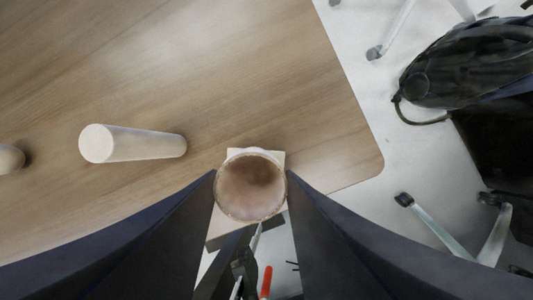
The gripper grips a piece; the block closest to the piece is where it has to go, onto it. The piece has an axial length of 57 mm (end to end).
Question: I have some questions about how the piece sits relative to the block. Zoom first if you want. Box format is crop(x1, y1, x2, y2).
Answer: crop(210, 120, 330, 240)
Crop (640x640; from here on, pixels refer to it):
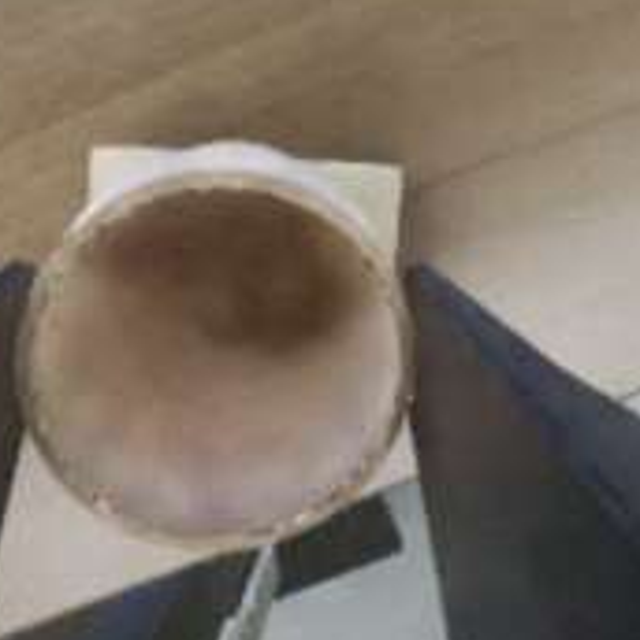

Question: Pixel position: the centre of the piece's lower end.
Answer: (231, 253)

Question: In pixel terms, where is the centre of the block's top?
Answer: (238, 232)

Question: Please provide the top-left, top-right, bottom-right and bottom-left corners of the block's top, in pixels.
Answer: (90, 145), (403, 167), (392, 322), (80, 293)

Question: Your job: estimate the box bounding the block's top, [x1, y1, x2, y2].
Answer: [80, 145, 403, 322]

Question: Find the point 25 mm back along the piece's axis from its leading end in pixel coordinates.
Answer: (226, 291)

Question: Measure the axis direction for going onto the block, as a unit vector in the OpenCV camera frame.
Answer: [0.11, -0.01, 0.99]

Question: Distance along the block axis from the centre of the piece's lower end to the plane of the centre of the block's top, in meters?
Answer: Can't tell exactly from nearly end-on: probably 0.0000 to 0.0150 m. A side view would help.

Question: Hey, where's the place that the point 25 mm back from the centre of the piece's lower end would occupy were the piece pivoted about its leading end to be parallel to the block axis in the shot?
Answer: (199, 273)

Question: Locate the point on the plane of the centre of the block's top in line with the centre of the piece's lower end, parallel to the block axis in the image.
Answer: (241, 247)

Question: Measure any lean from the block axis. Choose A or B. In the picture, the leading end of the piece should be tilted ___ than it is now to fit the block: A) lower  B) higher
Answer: A

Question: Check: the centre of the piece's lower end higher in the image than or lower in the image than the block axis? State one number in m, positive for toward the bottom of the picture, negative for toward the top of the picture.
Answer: +0.0029

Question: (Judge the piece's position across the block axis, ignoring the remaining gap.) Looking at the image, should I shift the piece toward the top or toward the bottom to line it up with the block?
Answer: Shift it toward the top of the image.

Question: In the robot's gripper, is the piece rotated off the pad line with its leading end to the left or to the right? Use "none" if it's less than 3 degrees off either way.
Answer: none

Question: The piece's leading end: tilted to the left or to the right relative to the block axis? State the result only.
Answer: left
